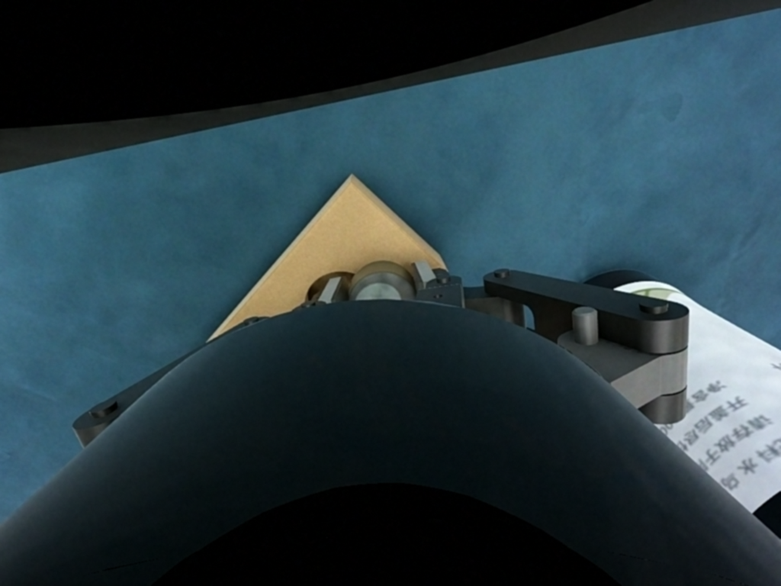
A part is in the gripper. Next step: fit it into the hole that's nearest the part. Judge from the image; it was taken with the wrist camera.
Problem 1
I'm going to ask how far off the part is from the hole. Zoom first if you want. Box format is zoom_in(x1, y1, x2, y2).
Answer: zoom_in(260, 130, 540, 410)
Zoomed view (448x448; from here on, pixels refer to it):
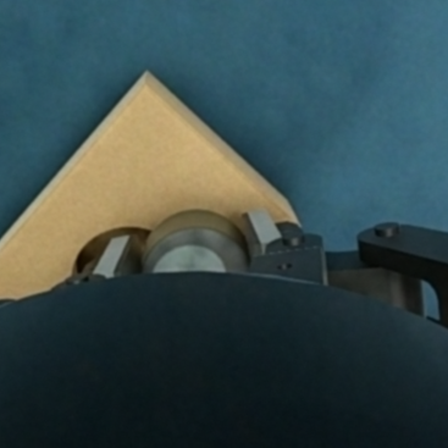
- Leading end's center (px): (196, 262)
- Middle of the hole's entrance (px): (131, 281)
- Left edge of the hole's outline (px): (71, 281)
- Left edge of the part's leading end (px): (142, 260)
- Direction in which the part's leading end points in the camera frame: [-0.03, -0.30, 0.95]
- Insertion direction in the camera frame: [-0.06, -0.43, 0.90]
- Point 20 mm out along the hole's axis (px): (127, 316)
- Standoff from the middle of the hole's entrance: 5.0 mm
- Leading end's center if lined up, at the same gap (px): (130, 289)
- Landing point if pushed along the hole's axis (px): (196, 254)
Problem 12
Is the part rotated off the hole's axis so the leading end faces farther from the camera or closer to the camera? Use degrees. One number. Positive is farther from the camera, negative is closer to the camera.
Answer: 8
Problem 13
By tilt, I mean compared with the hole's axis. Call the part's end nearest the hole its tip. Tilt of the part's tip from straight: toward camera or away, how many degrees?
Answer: Away, 8°
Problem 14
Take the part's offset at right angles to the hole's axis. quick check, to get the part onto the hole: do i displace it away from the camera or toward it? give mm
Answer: away from the camera, 8.9 mm
